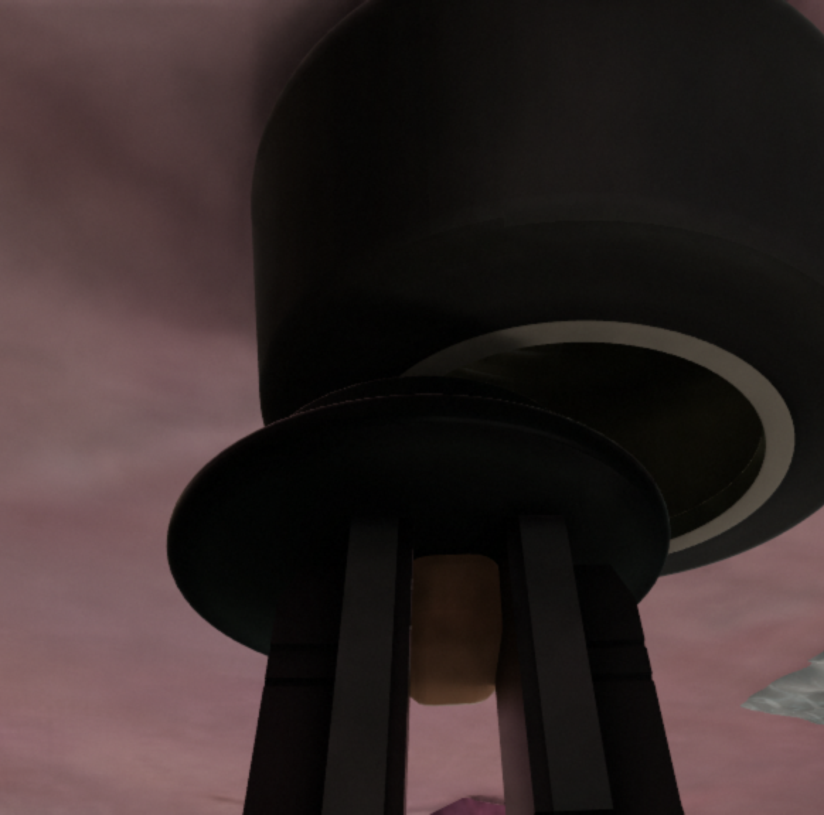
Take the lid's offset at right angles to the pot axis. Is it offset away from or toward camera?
Toward
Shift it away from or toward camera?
Away
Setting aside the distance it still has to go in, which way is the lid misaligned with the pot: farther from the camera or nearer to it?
Nearer
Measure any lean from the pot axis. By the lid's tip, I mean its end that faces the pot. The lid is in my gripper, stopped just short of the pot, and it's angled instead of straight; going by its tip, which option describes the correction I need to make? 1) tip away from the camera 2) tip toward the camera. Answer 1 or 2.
2
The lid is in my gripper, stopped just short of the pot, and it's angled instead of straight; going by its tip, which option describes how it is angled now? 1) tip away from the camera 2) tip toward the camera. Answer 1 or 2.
1
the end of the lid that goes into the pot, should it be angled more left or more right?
right
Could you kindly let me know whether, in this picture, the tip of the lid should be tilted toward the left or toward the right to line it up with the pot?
The tip should be tilted toward the right.
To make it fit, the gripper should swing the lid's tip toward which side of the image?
Right
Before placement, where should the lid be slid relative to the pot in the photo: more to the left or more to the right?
It should be slid more to the right.
